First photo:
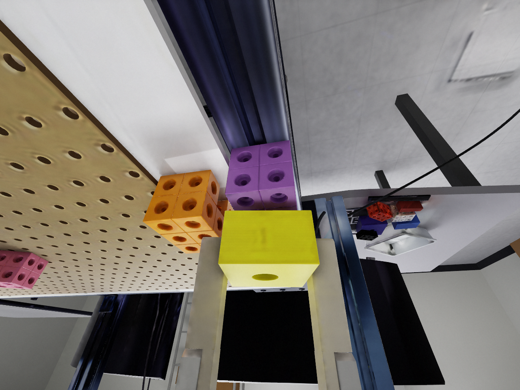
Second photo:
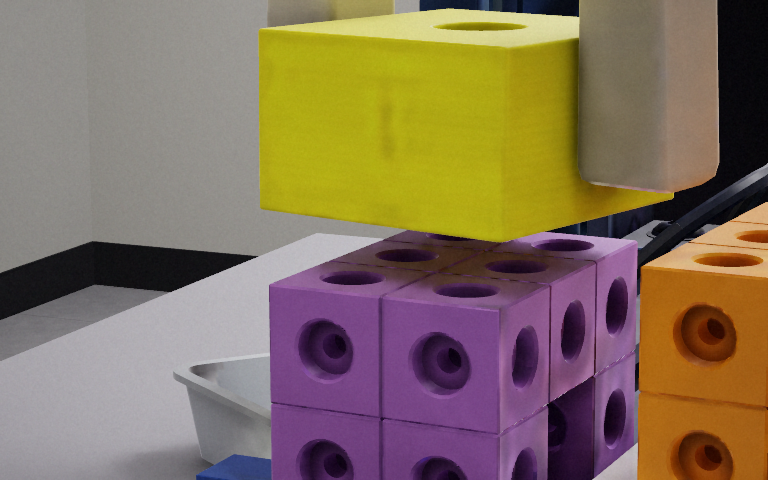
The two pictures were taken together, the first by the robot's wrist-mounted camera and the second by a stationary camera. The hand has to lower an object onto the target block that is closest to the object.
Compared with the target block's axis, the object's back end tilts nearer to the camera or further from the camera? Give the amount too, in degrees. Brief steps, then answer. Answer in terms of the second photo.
If it were straight, the object would be seen about 79° from end-on
It's seen about 80° from end-on
Its back end leans 80 - 79 = 1° further from the camera, so its leading end points nearer to the camera
Final answer: Further, 1 degree

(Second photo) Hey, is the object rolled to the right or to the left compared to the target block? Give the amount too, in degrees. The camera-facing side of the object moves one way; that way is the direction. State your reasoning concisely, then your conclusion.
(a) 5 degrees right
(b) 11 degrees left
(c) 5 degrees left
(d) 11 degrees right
Across its leading end, its midline runs from (356, 189) to (593, 220)
Matched to the target block, that would run from (341, 193) to (606, 216)
So it's rolled about 11° to the left
Final answer: b

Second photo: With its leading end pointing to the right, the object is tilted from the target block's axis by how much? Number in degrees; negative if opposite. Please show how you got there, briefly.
Leading end at (470, 204)
30 mm back along its center line: (471, 25)
If it were straight, that would be at (470, 26)
The difference has a component of 1.4 px to the right
At about 6.04 px/mm, that's 1.4 / 6.04 = 0.2 mm
Its back end leans asin(0.2 / 30) = 0° that way
Final answer: 0
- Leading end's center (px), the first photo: (267, 230)
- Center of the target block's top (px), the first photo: (267, 216)
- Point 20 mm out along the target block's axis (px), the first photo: (267, 244)
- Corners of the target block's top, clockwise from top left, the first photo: (223, 194), (295, 186), (300, 233), (248, 236)
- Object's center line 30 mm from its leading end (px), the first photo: (267, 277)
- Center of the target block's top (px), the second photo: (461, 260)
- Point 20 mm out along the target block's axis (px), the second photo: (461, 143)
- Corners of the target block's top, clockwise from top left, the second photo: (265, 283), (428, 220), (640, 239), (501, 309)
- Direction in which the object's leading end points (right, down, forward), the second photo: [0.00, 0.98, 0.18]
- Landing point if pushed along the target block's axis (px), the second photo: (469, 258)
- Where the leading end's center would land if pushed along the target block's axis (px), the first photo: (267, 218)

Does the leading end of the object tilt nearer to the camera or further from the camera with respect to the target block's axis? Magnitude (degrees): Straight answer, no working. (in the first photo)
Nearer, 1 degree

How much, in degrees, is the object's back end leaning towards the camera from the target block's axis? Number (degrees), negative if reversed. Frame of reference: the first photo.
-1

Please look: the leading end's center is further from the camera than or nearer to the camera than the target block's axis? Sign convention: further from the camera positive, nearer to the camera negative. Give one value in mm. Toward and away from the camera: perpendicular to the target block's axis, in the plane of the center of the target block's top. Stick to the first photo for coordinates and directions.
2.3
